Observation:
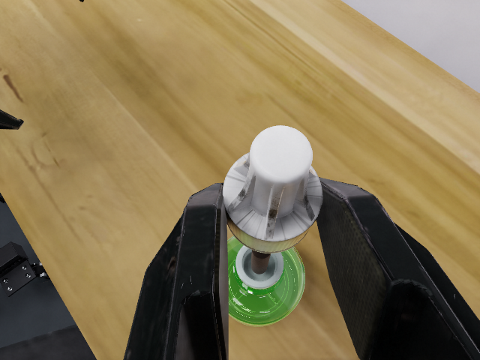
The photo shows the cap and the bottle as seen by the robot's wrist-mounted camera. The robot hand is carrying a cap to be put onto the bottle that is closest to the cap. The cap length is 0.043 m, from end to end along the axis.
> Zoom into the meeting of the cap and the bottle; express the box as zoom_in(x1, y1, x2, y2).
zoom_in(200, 140, 350, 290)
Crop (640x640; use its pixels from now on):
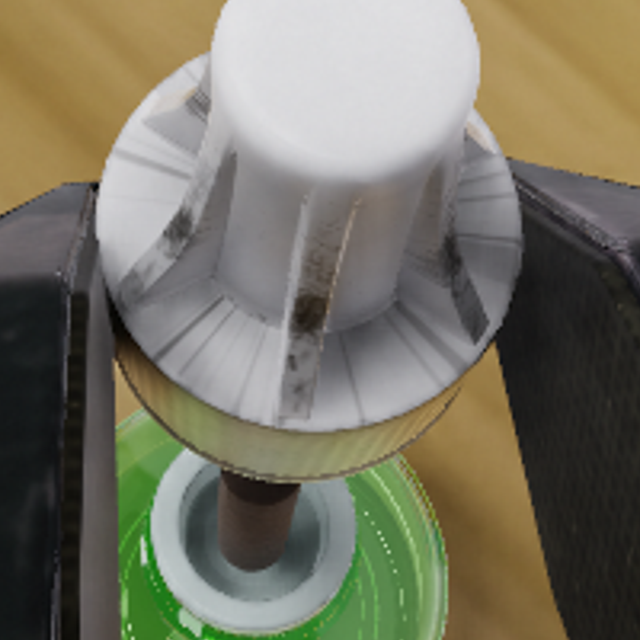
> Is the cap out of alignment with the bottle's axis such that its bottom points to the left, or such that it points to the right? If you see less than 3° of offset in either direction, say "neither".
neither
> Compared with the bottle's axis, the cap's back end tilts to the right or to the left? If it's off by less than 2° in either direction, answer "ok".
ok
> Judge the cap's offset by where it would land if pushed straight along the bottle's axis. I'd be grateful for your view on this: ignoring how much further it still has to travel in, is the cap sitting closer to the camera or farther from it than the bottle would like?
farther
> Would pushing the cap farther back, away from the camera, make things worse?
Yes
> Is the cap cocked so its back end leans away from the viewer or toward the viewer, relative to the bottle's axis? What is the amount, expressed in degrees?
toward, 4.0°
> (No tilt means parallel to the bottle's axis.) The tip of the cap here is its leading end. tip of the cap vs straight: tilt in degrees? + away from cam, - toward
+4.0°
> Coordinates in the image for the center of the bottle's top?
(262, 462)
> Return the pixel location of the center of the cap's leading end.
(291, 294)
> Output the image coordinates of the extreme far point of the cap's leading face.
(317, 123)
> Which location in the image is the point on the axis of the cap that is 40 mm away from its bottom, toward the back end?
(342, 69)
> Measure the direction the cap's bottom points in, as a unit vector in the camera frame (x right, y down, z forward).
[0.01, 0.36, 0.93]
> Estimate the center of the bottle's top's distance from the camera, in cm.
12.2 cm
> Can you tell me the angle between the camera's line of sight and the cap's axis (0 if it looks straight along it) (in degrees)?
16.8°
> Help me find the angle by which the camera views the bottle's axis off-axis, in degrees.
14.2°
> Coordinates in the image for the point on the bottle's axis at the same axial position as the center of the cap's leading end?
(269, 413)
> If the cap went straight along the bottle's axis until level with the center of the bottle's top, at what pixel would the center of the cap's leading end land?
(282, 354)
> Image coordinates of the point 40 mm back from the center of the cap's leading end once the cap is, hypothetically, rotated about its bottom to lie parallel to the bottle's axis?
(333, 18)
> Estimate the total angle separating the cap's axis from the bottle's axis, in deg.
4.2°
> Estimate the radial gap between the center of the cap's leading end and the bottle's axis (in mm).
10 mm
